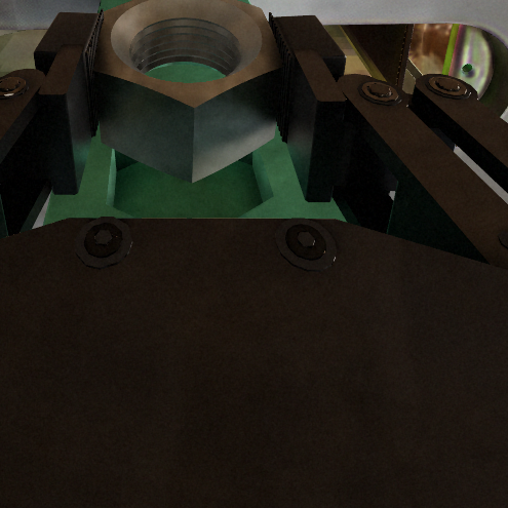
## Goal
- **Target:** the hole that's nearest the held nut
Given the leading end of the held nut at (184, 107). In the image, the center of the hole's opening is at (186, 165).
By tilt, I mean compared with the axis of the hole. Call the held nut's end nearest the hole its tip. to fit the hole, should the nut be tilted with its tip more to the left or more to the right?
right
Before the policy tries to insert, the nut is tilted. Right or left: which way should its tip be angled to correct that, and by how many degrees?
Right, 2 degrees
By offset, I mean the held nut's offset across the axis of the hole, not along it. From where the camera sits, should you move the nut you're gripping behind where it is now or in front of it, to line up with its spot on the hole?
Behind
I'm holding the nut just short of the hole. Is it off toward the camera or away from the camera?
It's off toward the camera.
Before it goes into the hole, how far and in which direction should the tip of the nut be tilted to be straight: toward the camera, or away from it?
7° toward the camera
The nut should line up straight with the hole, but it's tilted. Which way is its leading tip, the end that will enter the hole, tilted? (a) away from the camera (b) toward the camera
a
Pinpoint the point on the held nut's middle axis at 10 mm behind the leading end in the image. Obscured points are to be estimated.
(185, 70)
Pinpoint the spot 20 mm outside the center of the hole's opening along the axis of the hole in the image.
(184, 97)
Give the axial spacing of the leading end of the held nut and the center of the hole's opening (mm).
23.8
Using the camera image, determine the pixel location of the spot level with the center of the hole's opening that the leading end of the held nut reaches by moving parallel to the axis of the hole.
(186, 193)
